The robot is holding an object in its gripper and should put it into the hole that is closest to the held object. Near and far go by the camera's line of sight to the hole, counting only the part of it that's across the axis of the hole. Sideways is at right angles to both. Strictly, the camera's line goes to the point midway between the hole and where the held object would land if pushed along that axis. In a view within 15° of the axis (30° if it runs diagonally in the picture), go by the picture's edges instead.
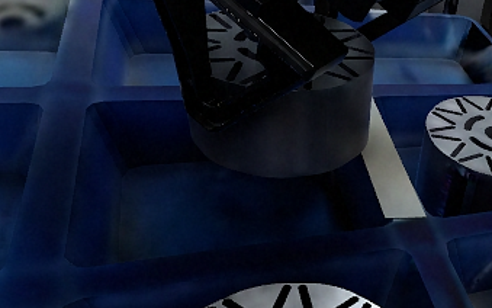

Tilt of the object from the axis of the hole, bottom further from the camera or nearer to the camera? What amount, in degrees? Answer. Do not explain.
0 degrees
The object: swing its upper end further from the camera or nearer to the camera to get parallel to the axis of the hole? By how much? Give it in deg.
0 degrees
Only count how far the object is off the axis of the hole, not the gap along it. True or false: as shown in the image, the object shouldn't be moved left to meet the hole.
False
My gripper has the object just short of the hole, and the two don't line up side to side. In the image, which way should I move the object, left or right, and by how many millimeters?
Left, 19.7 mm
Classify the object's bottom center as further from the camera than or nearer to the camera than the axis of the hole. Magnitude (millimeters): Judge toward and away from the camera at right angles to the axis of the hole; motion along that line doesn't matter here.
19.6 mm further
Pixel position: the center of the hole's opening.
[237, 161]
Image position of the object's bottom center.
[285, 126]
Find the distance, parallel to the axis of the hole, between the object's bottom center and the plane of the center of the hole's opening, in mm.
4.8 mm
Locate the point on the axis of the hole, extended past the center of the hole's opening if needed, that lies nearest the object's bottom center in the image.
[236, 152]
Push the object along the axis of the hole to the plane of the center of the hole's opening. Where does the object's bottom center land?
[285, 134]
